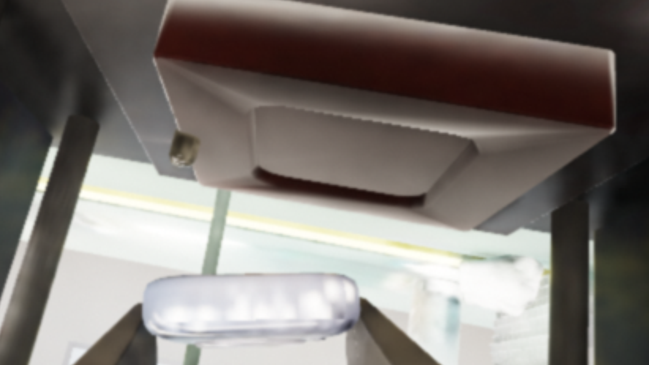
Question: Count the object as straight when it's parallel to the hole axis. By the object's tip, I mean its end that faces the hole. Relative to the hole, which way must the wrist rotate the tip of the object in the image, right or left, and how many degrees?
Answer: Right, 12 degrees
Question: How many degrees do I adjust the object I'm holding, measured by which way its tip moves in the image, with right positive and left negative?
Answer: 12°
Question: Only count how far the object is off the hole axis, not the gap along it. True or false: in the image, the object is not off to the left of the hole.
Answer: False
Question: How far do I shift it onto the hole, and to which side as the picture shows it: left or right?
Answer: 17 mm to the right
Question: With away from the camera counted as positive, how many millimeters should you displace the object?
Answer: 7 mm
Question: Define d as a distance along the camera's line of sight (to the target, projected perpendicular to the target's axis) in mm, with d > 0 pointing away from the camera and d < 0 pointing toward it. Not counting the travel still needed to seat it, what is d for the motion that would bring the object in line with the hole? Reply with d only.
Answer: 7
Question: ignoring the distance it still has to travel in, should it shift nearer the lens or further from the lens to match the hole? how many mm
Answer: further from the lens, 7 mm
